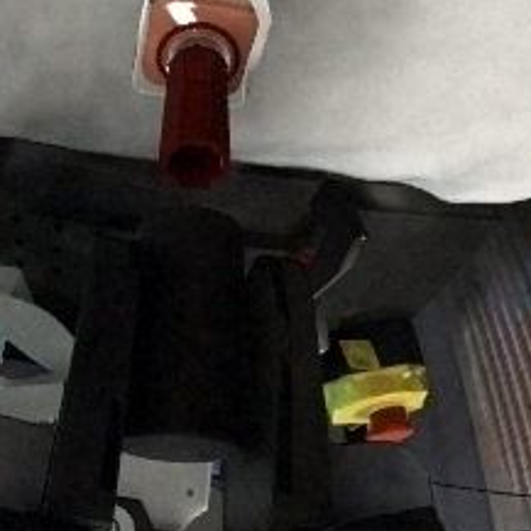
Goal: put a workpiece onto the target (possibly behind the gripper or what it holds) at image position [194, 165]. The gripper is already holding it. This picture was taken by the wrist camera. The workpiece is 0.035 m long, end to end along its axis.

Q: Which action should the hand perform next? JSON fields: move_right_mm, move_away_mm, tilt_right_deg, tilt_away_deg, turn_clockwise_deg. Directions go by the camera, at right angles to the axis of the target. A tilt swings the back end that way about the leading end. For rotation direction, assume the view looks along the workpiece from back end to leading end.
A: {"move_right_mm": 0.1, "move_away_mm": -4.4, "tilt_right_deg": 1, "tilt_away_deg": -1, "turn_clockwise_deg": 0}
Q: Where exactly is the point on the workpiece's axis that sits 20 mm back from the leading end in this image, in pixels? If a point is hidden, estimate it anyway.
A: (183, 351)
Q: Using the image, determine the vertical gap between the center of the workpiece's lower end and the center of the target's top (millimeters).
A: 11.9
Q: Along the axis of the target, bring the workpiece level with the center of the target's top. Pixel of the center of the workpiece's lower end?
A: (193, 182)
